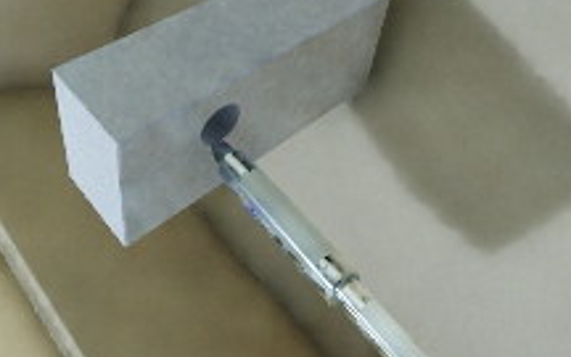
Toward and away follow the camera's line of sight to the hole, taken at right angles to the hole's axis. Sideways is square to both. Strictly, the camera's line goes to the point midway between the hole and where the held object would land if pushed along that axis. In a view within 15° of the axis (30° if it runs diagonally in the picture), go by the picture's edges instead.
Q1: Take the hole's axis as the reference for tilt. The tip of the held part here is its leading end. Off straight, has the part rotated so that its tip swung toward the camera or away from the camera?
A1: Away from the camera
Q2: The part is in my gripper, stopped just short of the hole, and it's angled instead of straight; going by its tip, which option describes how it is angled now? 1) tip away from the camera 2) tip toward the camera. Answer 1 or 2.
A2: 1
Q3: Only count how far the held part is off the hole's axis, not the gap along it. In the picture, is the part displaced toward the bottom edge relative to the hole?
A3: Yes
